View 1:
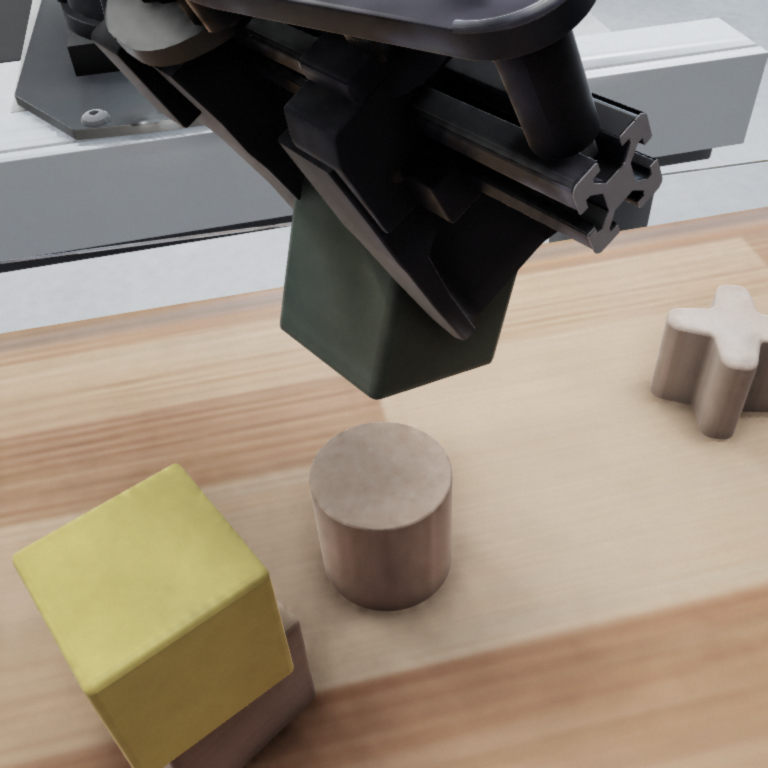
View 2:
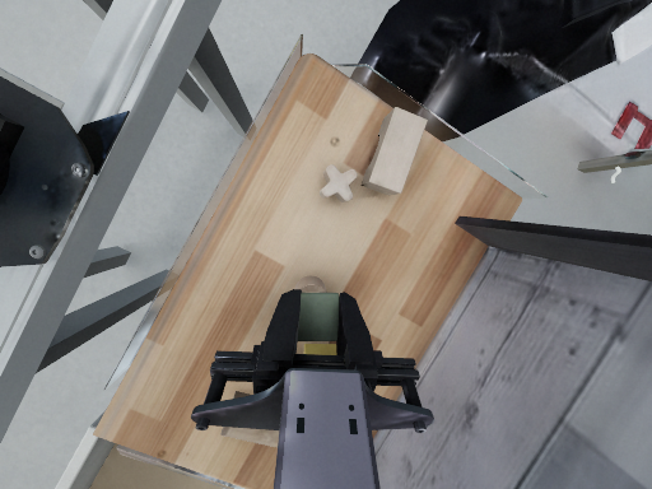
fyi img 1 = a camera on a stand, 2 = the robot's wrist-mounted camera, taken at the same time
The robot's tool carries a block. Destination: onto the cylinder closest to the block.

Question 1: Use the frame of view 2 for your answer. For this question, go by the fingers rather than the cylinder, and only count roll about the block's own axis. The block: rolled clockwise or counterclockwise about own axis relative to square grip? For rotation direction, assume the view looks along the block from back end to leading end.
counterclockwise
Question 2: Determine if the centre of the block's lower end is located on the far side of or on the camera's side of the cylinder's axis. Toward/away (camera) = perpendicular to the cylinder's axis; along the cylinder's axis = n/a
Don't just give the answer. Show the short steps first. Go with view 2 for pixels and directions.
View 2: leading end at [314, 312], cylinder at [311, 301]
View 1: leading end at [386, 344], cylinder at [380, 472]
Let g be the gap along the axis, d the offset away from view 2's camera, and s the offset to the right in view 2
s ≈ 0.9 mm
In view 2 it looks 7.9 mm out along the axis: 0.34 g + 0.94 d - 0.01 s = 7.9
In view 1 it looks 21.9 mm out along the axis: 0.65 g - 0.56 d - 0.52 s = 21.9
Solving: g = 31.8 mm, d = -3.1 mm
=> camera's side
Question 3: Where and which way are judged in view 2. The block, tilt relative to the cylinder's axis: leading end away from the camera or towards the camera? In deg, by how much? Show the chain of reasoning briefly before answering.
If it were straight, the block would be seen about 22° from end-on
It's seen about 6° from end-on
Its back end leans 22 - 6 = 16° towards the camera, so its leading end points away from the camera
=> 16 deg away
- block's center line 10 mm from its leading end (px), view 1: [396, 293]
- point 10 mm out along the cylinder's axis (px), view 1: [377, 437]
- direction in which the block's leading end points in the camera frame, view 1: [-0.16, 0.84, 0.52]
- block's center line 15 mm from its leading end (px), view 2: [315, 315]
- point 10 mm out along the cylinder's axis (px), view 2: [312, 305]
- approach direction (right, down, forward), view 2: [-0.10, -0.13, 0.99]
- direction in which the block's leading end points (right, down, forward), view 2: [-0.09, 0.16, 0.98]
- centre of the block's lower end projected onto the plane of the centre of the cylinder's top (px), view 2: [312, 297]
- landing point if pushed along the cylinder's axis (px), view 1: [393, 464]
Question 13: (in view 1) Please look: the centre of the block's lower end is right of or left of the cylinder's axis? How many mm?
2.7 mm right
